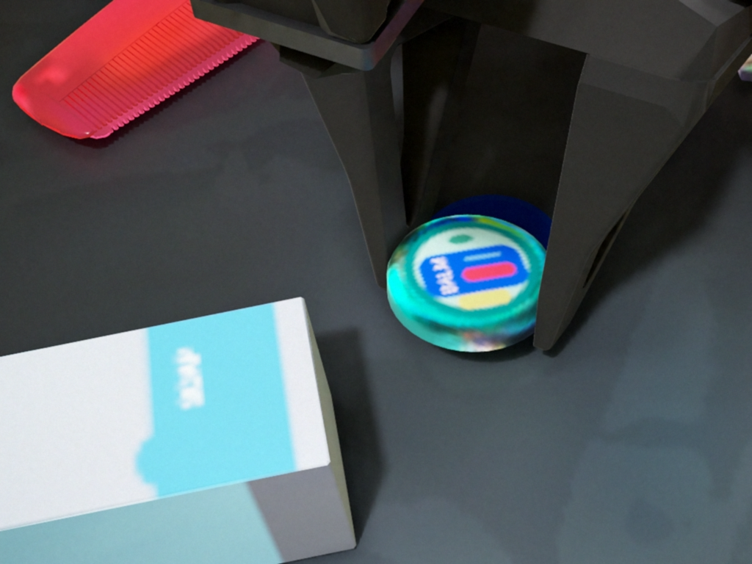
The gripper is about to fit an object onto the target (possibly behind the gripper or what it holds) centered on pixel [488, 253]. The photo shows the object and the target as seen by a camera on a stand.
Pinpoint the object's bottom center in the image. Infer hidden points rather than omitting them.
[470, 288]
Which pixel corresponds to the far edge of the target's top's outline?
[485, 194]
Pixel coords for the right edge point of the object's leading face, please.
[553, 289]
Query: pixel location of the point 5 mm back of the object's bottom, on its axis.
[471, 272]
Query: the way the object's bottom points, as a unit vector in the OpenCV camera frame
[0.01, 0.70, 0.71]
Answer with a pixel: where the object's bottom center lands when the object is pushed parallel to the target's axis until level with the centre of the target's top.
[471, 307]
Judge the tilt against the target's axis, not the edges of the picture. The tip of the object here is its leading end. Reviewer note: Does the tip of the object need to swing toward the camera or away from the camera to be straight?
The tip needs to swing 10° away from the camera.
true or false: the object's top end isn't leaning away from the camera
false
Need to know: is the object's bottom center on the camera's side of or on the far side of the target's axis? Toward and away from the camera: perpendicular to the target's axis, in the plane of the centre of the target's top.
camera's side
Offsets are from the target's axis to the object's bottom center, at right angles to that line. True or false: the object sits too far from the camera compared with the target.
False
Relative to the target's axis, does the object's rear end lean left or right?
right
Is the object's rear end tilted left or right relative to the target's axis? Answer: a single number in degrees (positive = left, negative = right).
-5
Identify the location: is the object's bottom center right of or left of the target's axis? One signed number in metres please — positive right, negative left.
-0.0046
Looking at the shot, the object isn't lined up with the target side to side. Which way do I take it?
Right
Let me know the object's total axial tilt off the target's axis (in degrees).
11°
